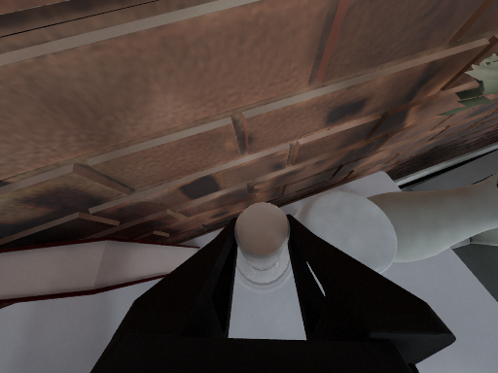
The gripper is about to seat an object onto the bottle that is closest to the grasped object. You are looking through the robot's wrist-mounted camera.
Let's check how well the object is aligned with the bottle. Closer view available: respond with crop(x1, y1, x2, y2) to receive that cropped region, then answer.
crop(220, 180, 330, 290)
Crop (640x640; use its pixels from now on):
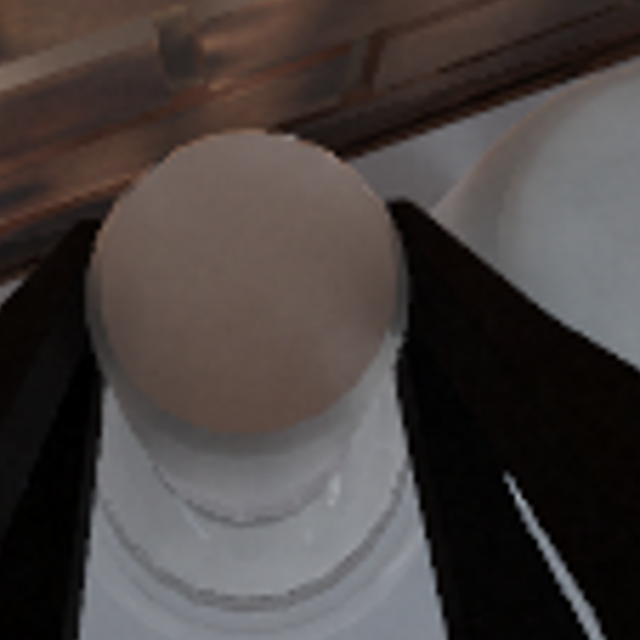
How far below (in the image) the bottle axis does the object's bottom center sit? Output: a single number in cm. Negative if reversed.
-0.6
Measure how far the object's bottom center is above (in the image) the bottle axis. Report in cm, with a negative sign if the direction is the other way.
0.6
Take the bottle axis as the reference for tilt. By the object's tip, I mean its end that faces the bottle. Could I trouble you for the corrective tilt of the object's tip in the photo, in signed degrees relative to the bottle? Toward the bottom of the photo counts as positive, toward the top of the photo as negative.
-10°
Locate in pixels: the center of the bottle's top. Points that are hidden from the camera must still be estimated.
[244, 393]
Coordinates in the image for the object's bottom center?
[243, 344]
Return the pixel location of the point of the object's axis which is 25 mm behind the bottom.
[245, 284]
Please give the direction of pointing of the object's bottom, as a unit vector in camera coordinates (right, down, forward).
[0.06, 0.56, 0.82]
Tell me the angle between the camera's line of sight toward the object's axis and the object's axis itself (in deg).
15°
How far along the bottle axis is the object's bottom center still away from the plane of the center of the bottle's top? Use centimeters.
Unclear from nearly end-on: roughly 0 to 1.3 cm. A side view would settle it.
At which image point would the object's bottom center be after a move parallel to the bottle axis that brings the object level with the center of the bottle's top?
[243, 349]
